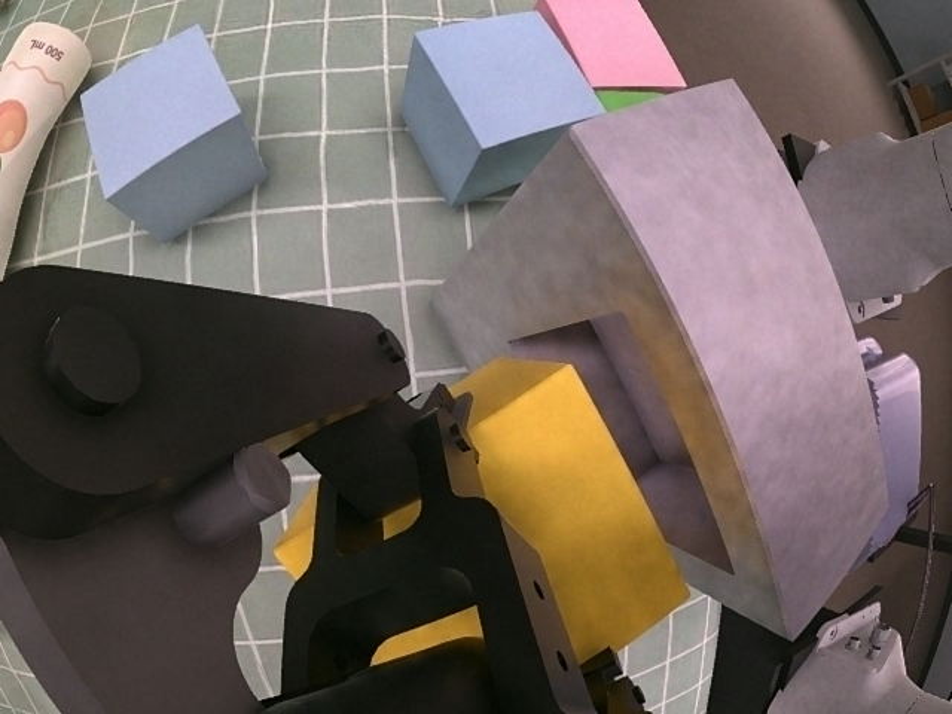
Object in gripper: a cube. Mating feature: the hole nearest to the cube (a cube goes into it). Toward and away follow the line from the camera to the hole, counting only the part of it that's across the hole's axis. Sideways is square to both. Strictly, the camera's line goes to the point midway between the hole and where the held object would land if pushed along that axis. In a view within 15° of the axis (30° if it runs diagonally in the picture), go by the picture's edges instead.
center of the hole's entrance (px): (608, 442)
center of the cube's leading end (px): (586, 462)
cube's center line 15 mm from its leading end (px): (543, 491)
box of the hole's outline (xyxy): [507, 310, 738, 577]
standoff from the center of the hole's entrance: 7 mm
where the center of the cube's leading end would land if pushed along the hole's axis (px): (603, 449)
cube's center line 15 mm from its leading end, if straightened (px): (544, 492)

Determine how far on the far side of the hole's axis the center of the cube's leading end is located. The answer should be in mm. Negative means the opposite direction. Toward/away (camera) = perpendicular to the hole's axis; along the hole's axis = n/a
7

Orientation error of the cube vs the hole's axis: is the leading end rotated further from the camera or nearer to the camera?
nearer

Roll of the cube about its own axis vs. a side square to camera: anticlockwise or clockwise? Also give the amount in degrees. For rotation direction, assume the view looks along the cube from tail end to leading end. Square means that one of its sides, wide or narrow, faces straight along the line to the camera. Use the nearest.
25 deg clockwise

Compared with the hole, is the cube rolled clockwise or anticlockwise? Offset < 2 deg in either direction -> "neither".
neither
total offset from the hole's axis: 7 mm
